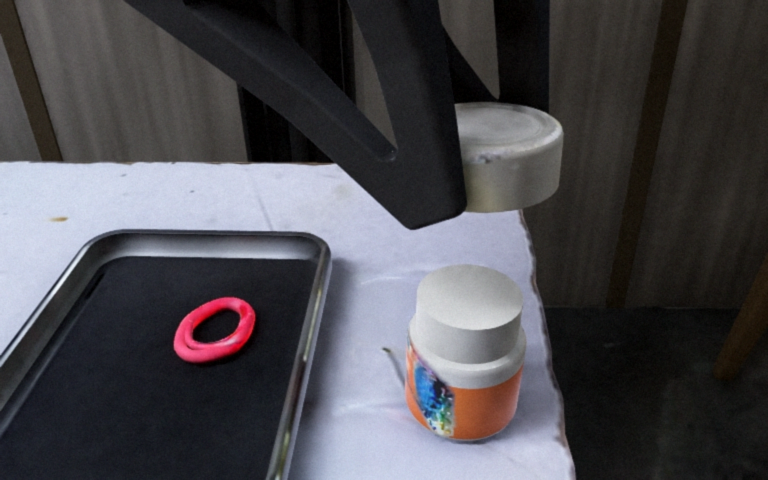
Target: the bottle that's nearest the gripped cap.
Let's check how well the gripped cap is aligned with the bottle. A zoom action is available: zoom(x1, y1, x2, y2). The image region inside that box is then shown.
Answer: zoom(330, 60, 640, 370)
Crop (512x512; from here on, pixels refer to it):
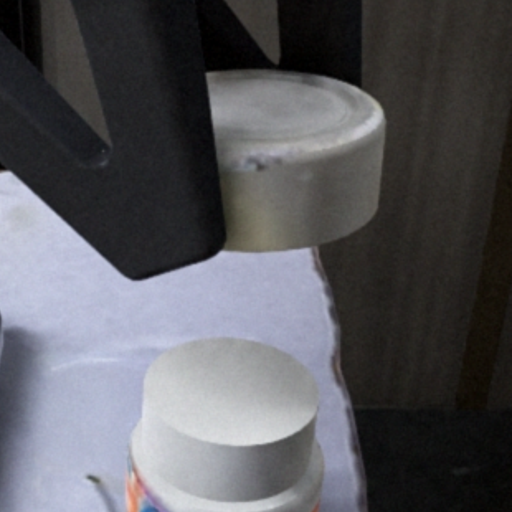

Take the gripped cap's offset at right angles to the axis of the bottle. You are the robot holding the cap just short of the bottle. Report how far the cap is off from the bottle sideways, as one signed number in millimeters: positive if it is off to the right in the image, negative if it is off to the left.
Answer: +0.9 mm

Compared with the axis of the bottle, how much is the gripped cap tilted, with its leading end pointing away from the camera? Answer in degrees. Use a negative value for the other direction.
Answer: -5.5

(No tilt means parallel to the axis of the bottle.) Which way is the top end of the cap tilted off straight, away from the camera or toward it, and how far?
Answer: Away from the camera, 5.5 degrees

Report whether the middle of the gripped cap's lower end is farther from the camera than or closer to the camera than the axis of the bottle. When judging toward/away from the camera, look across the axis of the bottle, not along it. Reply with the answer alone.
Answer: Farther

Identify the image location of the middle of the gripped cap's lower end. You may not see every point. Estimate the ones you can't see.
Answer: [248, 200]

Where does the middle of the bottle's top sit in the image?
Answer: [230, 388]

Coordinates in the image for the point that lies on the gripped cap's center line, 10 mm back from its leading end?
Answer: [248, 125]

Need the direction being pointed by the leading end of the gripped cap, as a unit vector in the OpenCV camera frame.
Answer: [0.06, 0.88, 0.46]

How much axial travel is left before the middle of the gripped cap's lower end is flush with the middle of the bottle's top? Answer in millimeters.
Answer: 28.8 mm

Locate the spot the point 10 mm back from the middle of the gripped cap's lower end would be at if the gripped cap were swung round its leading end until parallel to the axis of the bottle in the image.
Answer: [252, 128]

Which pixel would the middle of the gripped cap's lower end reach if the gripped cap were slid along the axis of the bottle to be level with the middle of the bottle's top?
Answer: [237, 381]
